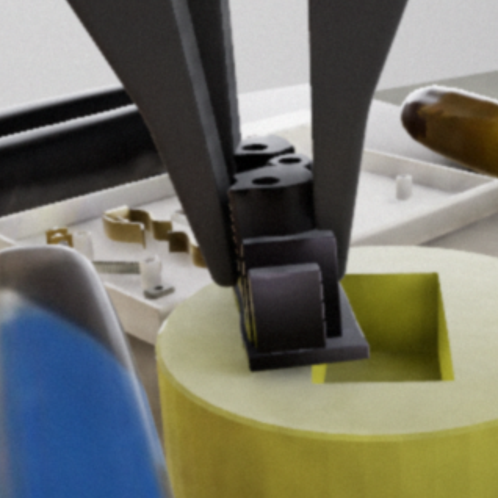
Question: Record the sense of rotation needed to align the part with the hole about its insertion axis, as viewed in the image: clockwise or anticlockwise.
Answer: clockwise

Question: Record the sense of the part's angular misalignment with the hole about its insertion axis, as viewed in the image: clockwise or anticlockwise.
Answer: anticlockwise

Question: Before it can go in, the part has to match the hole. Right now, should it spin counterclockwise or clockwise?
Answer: clockwise

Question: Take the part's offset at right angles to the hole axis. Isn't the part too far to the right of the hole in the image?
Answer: No

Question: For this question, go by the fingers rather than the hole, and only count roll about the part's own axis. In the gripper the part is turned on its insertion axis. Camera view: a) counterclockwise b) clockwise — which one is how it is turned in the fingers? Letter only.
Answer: a

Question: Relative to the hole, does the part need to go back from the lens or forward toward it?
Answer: Forward toward the lens, 2.7 mm.
